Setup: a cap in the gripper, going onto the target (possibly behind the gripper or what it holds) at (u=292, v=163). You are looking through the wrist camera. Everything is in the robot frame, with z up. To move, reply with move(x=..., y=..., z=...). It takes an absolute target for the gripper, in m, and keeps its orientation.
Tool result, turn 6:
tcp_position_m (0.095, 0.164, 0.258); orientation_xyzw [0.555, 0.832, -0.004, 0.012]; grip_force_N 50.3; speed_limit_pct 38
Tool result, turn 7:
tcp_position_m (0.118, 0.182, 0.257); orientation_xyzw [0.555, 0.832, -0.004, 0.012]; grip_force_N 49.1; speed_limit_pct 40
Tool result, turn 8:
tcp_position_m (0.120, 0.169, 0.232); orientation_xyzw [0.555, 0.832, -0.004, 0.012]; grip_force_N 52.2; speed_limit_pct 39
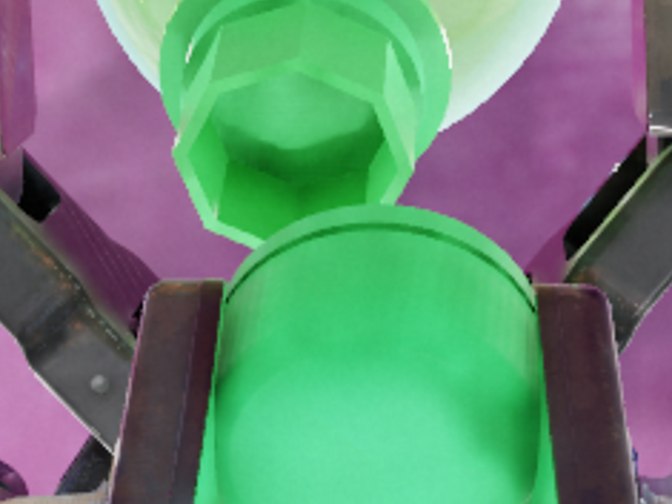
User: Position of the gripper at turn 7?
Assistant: (0.118, 0.182, 0.257)
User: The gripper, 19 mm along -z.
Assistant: move(x=0.120, y=0.169, z=0.213)
